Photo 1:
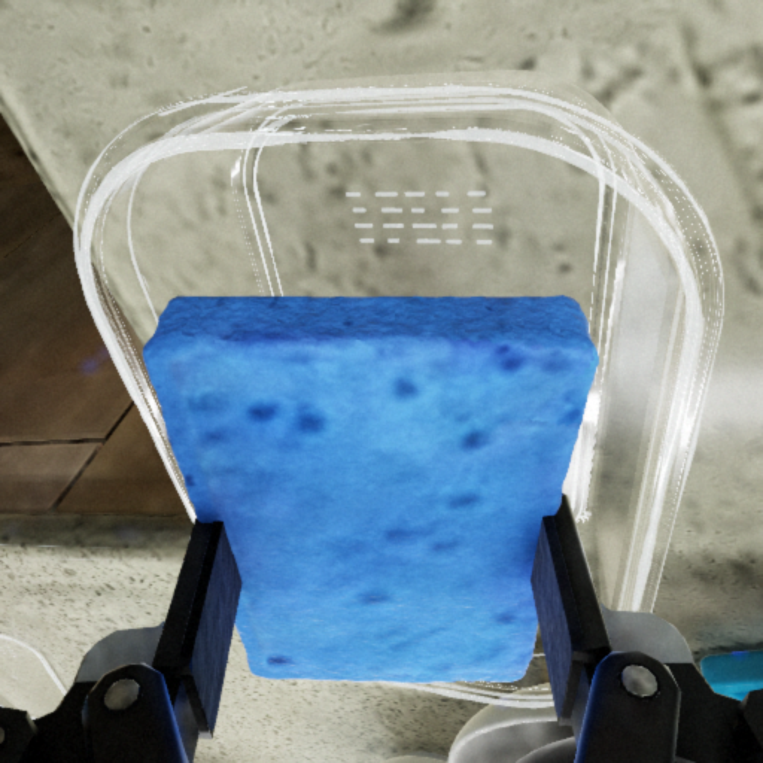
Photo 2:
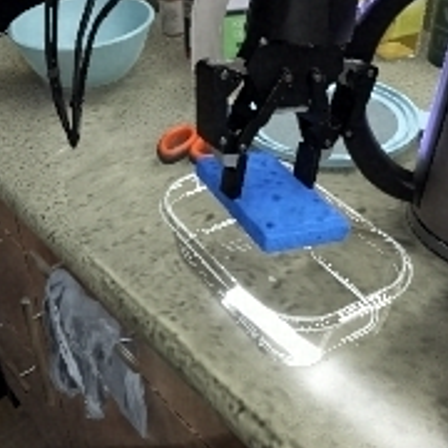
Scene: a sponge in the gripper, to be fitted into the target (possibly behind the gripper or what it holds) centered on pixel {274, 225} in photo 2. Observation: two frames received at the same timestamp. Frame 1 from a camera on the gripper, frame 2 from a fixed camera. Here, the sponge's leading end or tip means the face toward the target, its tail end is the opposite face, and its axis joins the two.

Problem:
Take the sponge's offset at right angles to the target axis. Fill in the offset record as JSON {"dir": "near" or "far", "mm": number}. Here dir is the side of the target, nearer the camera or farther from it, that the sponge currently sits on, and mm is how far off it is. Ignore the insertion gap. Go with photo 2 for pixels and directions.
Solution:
{"dir": "far", "mm": 13}
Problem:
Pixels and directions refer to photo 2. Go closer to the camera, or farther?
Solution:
Closer.
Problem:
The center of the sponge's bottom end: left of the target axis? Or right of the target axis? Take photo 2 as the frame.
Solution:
left
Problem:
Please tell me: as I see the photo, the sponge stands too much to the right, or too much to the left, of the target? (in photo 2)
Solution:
Too much to the left
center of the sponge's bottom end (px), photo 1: [382, 503]
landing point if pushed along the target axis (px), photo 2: [264, 214]
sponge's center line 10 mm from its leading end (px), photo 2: [267, 193]
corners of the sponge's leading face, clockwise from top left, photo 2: [192, 172], [266, 164], [348, 241], [264, 255]
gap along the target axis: 10 mm
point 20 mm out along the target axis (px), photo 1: [371, 579]
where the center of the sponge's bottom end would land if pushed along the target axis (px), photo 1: [392, 470]
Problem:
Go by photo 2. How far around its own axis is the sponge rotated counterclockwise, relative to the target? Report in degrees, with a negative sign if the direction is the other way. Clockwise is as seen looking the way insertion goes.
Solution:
-5
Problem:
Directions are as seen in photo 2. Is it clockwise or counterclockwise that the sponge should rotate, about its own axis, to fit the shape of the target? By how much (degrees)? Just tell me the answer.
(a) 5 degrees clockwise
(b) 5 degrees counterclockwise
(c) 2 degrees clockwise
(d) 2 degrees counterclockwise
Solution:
b
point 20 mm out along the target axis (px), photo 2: [275, 204]
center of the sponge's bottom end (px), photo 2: [265, 204]
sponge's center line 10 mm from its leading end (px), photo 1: [381, 541]
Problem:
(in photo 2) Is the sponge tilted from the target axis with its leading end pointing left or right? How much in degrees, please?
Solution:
left, 10 degrees
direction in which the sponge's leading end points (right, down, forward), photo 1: [0.03, -0.66, 0.75]
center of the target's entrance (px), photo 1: [391, 510]
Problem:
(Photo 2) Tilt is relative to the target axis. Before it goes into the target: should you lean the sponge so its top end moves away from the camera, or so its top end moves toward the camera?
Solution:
toward
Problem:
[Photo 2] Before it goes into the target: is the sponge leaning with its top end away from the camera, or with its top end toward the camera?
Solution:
away
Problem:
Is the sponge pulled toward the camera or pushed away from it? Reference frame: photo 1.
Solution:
pulled
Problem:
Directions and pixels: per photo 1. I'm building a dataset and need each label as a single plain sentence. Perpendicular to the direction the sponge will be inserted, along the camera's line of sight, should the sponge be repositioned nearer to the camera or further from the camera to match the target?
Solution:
It should be repositioned further from the camera.
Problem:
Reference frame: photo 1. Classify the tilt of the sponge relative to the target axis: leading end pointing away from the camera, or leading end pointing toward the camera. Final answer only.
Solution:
away
